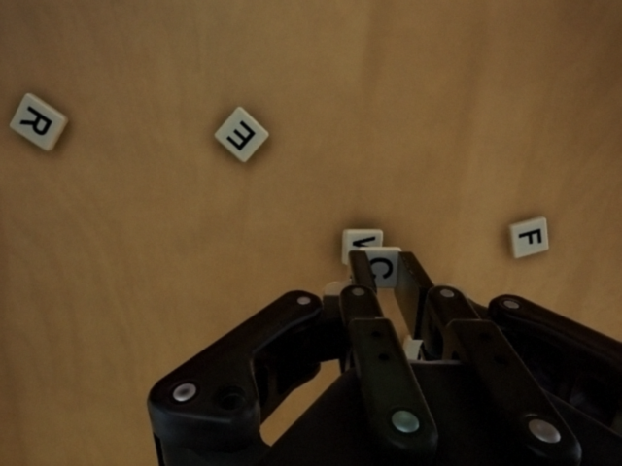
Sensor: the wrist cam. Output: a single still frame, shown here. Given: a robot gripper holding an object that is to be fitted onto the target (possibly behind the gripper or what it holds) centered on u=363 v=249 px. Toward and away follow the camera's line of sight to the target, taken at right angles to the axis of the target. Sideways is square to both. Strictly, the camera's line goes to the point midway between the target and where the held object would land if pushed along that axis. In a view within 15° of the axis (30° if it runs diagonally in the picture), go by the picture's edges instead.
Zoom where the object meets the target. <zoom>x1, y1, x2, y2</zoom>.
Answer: <zoom>300, 210, 400, 310</zoom>
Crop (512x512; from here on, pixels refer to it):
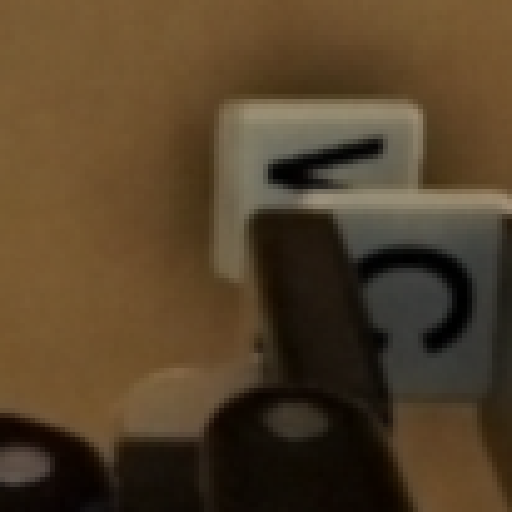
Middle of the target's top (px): [325, 201]
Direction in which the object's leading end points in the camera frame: [0.00, -0.27, 0.96]

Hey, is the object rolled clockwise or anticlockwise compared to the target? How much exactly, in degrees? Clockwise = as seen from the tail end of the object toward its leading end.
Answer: 0.2° anticlockwise

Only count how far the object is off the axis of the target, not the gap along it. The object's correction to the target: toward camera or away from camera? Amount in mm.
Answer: Toward camera, 2 mm.

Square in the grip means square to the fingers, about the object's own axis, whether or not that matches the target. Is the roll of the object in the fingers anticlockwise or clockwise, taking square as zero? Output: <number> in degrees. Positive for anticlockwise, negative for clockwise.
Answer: 0.3
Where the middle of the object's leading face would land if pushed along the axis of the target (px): [355, 205]
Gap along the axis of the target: 21 mm

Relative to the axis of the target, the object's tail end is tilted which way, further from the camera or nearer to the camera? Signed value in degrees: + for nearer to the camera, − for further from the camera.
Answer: 3.2

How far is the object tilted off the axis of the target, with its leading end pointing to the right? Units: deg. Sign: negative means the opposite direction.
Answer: 0.9
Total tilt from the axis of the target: 3.3°
